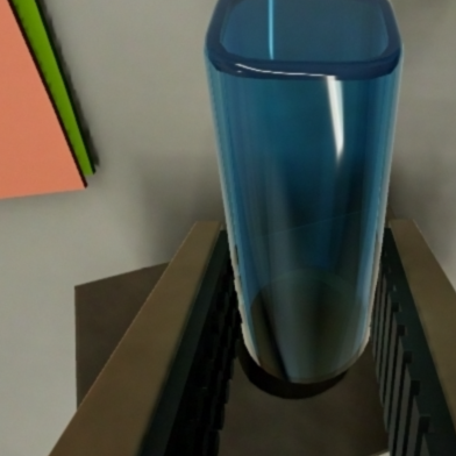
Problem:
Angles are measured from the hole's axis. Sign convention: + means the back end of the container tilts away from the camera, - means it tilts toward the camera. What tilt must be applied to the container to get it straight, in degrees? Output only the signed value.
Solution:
-9
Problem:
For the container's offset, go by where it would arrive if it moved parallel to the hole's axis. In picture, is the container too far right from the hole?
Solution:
Yes
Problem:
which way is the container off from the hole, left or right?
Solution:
right
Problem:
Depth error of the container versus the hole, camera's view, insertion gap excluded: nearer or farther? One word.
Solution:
nearer
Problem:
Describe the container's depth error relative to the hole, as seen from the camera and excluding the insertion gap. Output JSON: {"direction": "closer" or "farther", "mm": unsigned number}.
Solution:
{"direction": "closer", "mm": 2.8}
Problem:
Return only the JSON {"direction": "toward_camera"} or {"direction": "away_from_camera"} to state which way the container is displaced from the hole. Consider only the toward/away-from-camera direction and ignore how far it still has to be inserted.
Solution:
{"direction": "toward_camera"}
